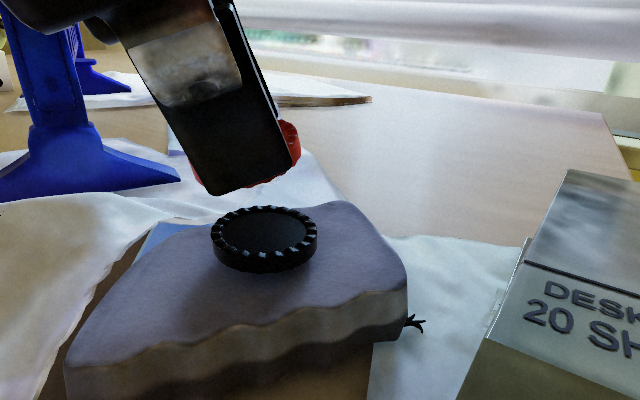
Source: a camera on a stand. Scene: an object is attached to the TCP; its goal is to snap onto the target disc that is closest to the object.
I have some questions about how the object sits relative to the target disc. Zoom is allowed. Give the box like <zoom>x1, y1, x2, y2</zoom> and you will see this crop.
<zoom>110, 90, 330, 310</zoom>
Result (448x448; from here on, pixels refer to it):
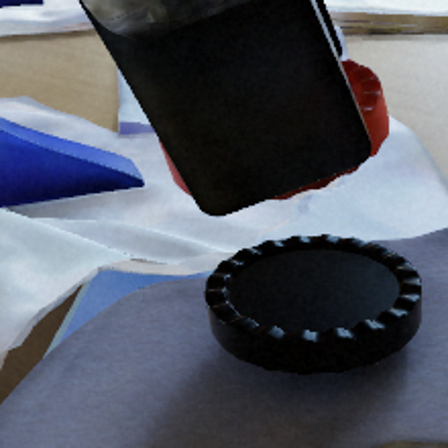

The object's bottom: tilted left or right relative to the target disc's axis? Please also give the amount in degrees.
right, 12 degrees

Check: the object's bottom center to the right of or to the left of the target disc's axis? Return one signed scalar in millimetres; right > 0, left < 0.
-4.1

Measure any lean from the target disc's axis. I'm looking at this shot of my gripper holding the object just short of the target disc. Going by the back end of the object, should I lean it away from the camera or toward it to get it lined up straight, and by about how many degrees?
Away from the camera, 7°

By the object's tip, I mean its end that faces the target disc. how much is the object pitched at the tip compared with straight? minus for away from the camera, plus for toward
-7°

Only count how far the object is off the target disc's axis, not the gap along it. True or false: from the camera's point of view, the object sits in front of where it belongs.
False

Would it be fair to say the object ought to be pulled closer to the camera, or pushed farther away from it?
pulled

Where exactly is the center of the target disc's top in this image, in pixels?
[314, 279]

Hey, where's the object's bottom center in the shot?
[282, 143]

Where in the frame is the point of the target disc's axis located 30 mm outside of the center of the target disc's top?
[311, 78]

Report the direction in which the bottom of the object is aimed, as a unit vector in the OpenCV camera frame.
[0.14, 0.82, 0.56]

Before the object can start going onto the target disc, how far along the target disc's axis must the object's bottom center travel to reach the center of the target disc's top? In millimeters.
19.0 mm

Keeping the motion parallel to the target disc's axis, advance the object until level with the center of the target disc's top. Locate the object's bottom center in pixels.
[286, 262]
